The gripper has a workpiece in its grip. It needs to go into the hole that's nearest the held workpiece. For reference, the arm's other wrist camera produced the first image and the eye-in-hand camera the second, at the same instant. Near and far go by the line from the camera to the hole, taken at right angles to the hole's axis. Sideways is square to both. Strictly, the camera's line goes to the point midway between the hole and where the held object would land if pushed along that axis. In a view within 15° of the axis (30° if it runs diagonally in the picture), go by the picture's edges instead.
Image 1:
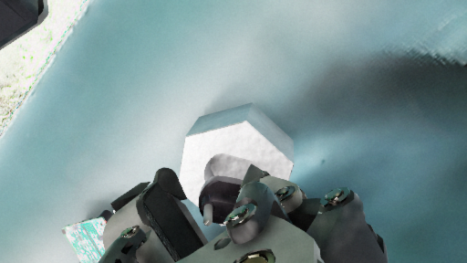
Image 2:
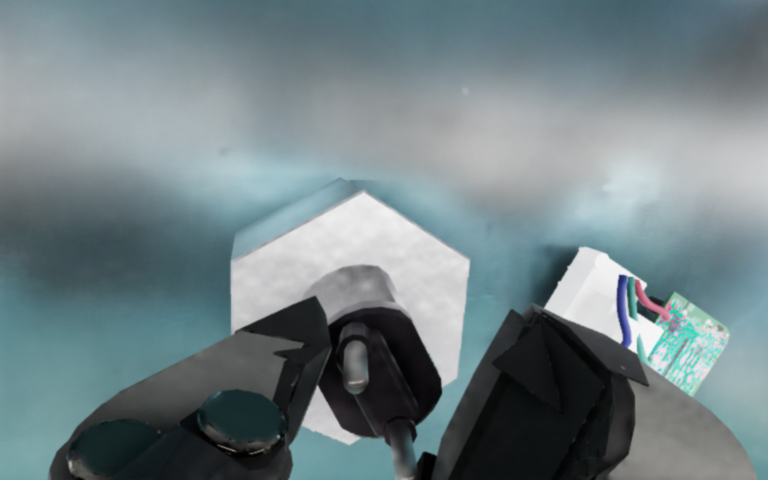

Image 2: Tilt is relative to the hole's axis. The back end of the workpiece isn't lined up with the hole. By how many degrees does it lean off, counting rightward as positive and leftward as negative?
-9°
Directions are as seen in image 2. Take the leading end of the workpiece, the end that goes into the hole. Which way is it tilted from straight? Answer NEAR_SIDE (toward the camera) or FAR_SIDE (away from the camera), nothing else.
FAR_SIDE
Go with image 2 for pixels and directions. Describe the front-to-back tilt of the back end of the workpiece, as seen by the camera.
Leaning toward the camera
